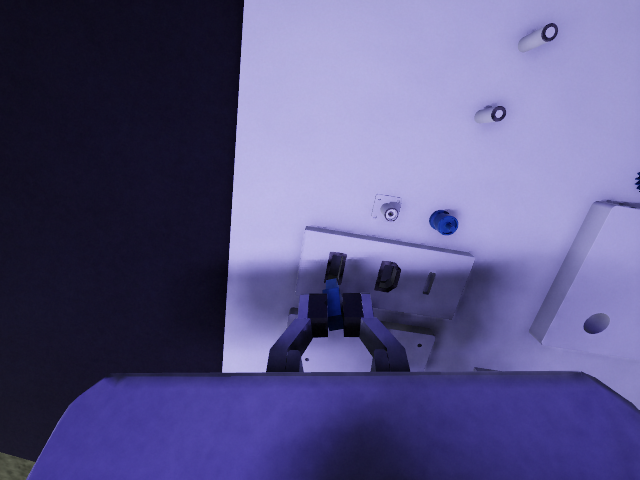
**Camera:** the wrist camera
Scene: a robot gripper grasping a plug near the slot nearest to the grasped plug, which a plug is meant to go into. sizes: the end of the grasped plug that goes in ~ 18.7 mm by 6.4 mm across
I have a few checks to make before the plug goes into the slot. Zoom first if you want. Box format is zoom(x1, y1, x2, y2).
zoom(280, 220, 410, 350)
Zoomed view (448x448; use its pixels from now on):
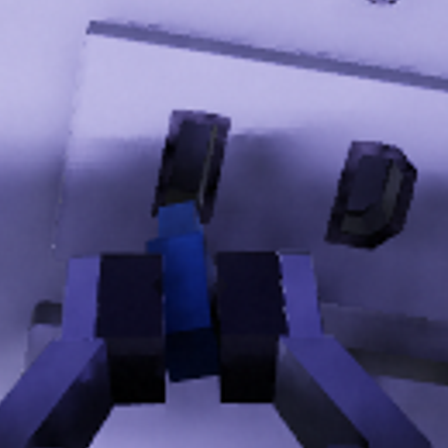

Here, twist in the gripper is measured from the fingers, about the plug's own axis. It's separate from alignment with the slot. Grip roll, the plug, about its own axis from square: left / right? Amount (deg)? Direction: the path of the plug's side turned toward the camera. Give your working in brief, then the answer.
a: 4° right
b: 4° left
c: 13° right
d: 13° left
Across its leading end, its midline runs from (171,250) to (206,243)
Square in the fingers, that would run from (170,246) to (206,246)
So it's rolled about 13° left
=> d

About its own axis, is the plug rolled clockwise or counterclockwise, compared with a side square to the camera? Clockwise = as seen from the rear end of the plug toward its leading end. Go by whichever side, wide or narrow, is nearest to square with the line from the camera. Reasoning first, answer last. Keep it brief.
Across its leading end, its midline runs from (171,250) to (206,243)
Square to the camera, that would run from (170,246) to (206,246)
So it's rolled about 13° counterclockwise
=> Counterclockwise

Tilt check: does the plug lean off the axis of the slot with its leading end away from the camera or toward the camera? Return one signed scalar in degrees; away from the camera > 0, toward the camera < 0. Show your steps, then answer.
If it were straight, the plug would be seen about 30° from end-on
It's seen about 37° from end-on
Its rear end leans 37 - 30 = 7° away from the camera, so its leading end points toward the camera
=> -7

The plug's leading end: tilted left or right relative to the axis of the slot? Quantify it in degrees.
Right, 1°

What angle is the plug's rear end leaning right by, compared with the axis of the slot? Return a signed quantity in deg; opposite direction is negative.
-1

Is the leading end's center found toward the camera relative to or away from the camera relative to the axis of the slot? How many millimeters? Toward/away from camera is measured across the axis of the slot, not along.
Away, 4.0 mm

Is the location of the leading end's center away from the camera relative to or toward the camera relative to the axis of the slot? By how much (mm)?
Away, 4.0 mm

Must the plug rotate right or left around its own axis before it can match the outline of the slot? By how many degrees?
Right, 24°

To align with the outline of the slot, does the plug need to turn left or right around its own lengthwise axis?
Right
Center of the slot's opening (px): (191,167)
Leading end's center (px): (188,246)
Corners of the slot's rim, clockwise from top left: (181,119), (218,125), (200,213), (164,207)
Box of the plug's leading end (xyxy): [158, 200, 218, 290]
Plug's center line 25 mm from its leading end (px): (190,346)
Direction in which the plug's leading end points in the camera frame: [0.04, -0.45, 0.89]
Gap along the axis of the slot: 23.8 mm
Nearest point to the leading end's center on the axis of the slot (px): (195,226)
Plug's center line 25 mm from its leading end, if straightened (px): (193,330)
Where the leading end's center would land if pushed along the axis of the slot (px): (185,186)
